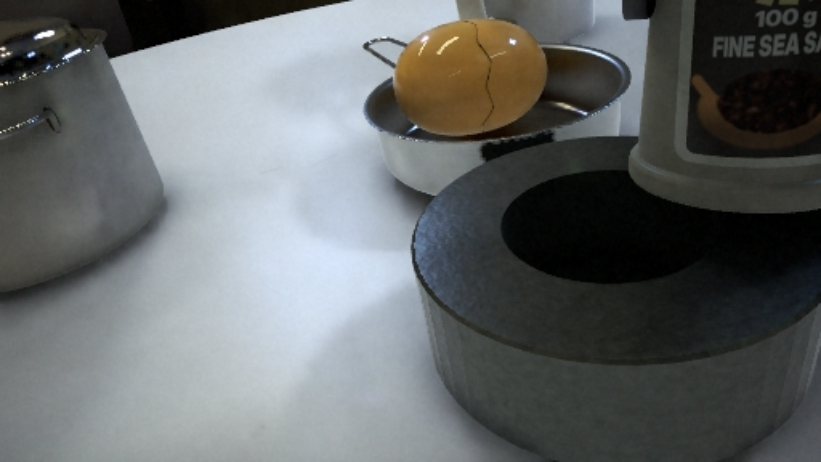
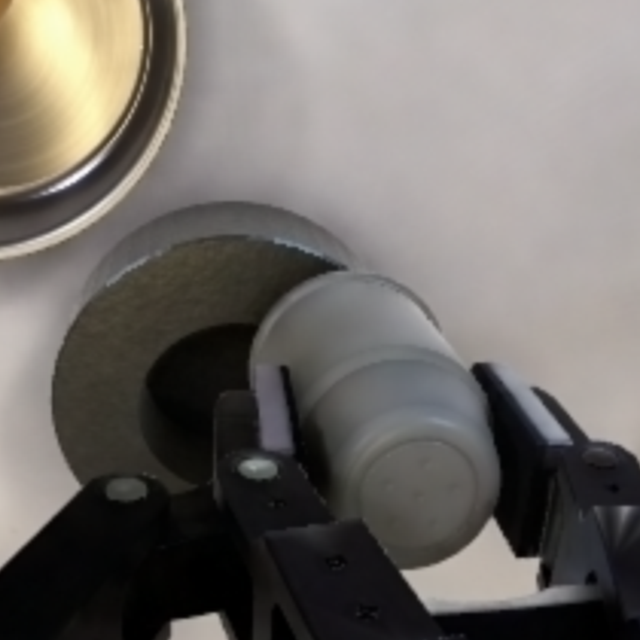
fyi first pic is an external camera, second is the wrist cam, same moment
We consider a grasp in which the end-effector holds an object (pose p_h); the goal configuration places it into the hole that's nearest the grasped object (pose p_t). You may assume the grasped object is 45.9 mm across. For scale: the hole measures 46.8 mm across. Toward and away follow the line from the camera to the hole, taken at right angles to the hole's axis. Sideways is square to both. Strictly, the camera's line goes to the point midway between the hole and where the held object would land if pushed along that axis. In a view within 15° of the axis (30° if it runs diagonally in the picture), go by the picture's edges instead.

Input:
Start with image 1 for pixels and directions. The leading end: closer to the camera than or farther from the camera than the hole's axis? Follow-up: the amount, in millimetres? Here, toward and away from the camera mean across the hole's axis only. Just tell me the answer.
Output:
farther, 11.8 mm

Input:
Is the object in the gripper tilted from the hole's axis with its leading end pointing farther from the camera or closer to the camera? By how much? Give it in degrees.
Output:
closer, 9 degrees

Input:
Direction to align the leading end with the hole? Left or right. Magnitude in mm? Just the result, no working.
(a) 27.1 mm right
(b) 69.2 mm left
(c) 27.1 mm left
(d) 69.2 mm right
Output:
c

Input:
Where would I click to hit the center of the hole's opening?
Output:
(604, 219)

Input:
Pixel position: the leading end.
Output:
(739, 175)

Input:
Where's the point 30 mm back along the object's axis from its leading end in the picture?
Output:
(755, 32)

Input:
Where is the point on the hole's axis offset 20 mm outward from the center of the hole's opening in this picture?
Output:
(604, 138)

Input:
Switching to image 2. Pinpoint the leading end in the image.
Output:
(347, 366)

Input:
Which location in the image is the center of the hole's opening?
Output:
(234, 411)

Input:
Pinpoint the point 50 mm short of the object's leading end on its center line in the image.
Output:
(390, 446)

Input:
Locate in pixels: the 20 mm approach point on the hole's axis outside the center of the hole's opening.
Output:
(238, 455)

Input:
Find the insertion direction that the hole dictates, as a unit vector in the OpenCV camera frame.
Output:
[-0.03, -0.34, 0.94]

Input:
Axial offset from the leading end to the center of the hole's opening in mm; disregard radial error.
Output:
5.6 mm

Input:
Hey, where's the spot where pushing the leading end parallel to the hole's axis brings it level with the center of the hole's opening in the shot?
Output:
(343, 356)

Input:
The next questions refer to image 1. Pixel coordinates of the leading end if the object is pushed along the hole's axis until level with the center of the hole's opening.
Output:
(737, 197)
